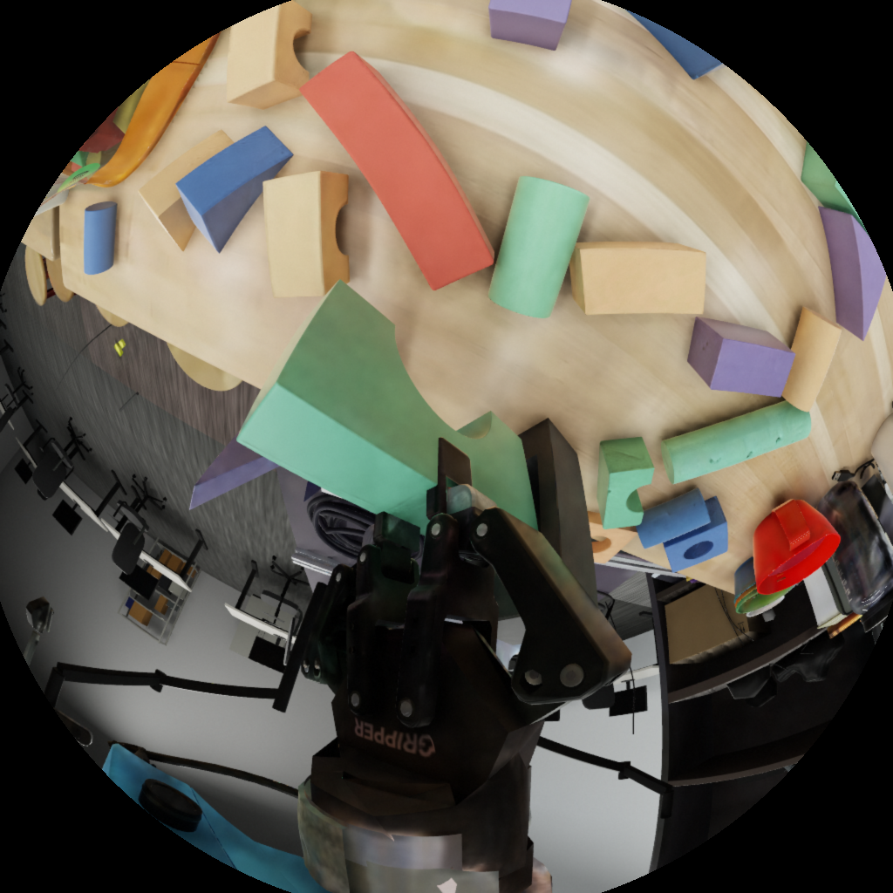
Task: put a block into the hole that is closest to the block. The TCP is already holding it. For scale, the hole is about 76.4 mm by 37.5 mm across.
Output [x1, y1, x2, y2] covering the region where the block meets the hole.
[240, 280, 670, 710]
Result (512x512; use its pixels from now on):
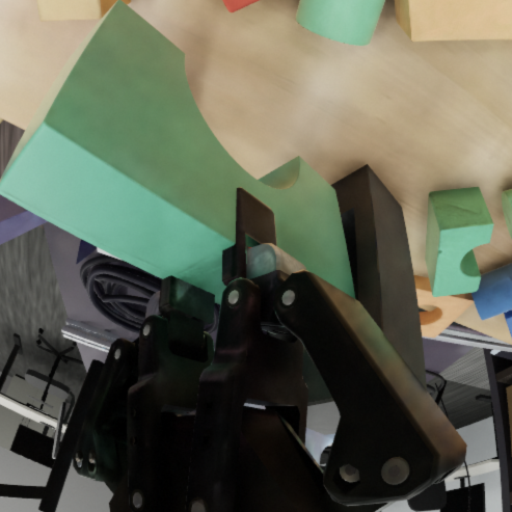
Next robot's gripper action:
Tilt the block's rear end 5° toward the top of the picture and 14° further from the camera, pivoting on its leading end. Then push it straight in.
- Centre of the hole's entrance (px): (328, 269)
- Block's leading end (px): (317, 259)
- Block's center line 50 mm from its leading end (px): (257, 218)
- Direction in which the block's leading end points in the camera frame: [0.66, 0.47, 0.59]
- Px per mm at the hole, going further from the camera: 1.1
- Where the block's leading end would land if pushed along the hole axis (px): (328, 268)
